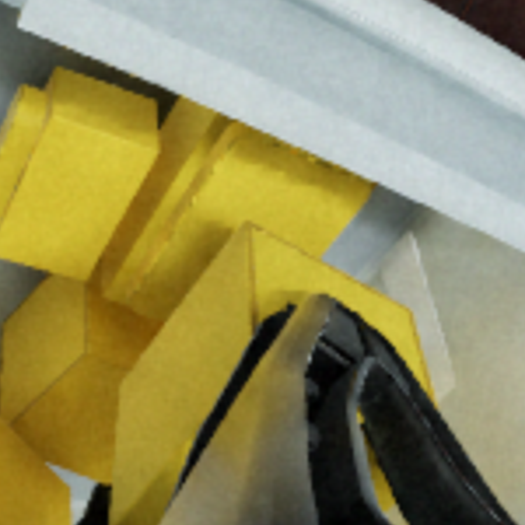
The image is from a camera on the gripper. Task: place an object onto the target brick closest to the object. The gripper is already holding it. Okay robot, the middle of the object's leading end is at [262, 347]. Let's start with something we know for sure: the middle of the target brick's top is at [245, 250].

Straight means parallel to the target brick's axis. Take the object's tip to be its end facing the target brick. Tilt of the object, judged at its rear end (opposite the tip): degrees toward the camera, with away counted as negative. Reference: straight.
9°
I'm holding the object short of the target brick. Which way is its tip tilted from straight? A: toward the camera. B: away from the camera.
B
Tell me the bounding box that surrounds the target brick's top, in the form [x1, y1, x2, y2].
[120, 129, 380, 348]
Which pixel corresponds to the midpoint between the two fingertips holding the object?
[243, 424]
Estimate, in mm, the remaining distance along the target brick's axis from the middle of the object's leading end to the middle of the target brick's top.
17 mm
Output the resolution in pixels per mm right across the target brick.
5.9
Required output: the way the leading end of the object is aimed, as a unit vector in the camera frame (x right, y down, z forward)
[-0.11, -0.70, 0.71]
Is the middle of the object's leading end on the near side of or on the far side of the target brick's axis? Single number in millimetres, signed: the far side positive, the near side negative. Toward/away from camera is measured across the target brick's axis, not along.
6
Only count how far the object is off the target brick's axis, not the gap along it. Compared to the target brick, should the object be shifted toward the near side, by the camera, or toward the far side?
Toward the near side, 6 mm.
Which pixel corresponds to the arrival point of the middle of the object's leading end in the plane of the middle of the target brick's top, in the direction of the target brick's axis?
[249, 273]
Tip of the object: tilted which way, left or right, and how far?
4° to the right
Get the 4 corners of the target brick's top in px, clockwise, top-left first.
[238, 129], [380, 187], [251, 348], [120, 311]
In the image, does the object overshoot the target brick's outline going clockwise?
Yes.
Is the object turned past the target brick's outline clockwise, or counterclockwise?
clockwise
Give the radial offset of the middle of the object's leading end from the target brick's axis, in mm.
6 mm
